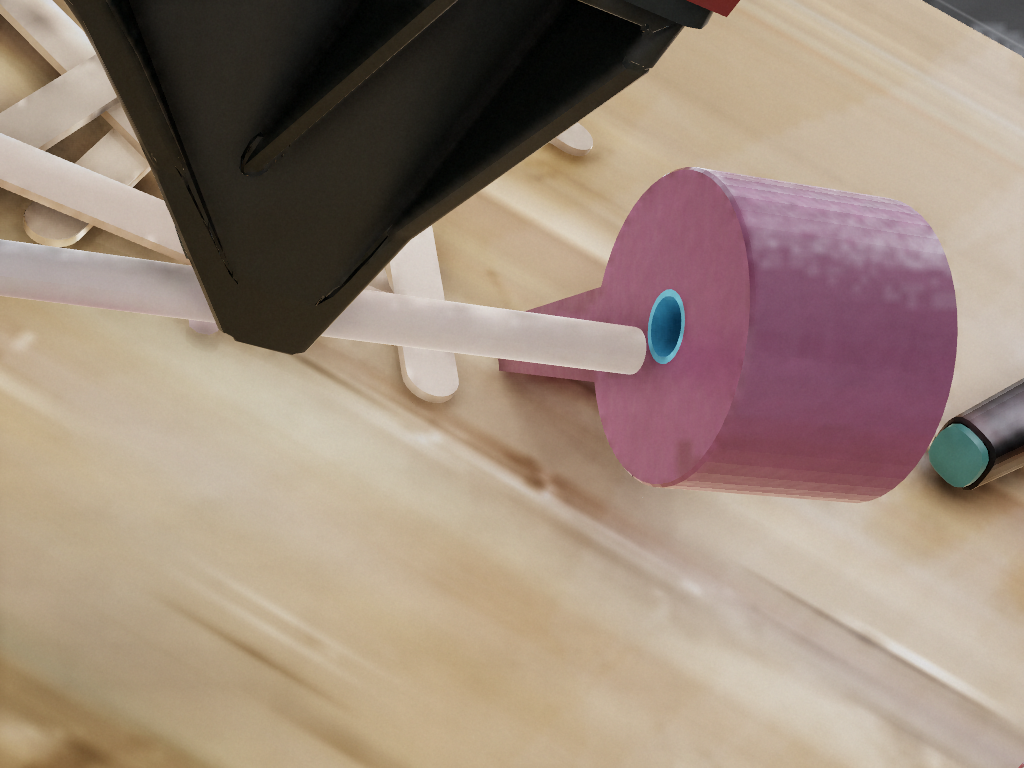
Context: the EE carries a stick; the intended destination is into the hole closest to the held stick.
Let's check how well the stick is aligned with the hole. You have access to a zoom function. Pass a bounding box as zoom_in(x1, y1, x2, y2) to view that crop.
zoom_in(460, 250, 740, 530)
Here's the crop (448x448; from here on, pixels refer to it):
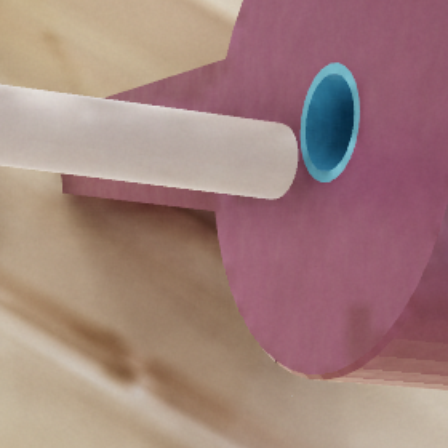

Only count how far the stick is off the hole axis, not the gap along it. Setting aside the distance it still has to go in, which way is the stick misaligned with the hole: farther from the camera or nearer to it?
Farther

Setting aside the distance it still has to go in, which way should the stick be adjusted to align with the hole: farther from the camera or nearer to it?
Nearer

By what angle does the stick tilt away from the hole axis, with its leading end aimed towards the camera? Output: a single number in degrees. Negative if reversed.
-2

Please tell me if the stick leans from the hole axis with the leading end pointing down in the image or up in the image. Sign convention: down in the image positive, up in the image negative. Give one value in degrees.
1

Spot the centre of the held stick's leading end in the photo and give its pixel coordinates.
(280, 161)

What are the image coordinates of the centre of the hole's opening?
(329, 122)

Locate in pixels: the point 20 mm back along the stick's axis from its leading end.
(85, 136)

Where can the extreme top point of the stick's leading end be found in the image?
(285, 123)

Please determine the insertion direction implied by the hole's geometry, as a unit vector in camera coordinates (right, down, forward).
[0.91, 0.09, 0.41]

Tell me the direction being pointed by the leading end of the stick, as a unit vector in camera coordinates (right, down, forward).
[0.89, 0.11, 0.44]

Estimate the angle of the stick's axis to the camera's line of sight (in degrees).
60°

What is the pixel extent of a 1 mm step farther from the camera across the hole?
5.3

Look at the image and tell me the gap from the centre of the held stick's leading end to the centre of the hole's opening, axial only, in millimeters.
2.9 mm

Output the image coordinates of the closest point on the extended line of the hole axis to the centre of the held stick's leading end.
(301, 119)

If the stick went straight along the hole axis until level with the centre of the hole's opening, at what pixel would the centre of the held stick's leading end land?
(307, 164)

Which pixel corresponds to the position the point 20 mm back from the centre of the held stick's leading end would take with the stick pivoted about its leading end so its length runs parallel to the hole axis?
(81, 139)

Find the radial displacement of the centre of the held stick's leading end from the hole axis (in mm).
5.1 mm
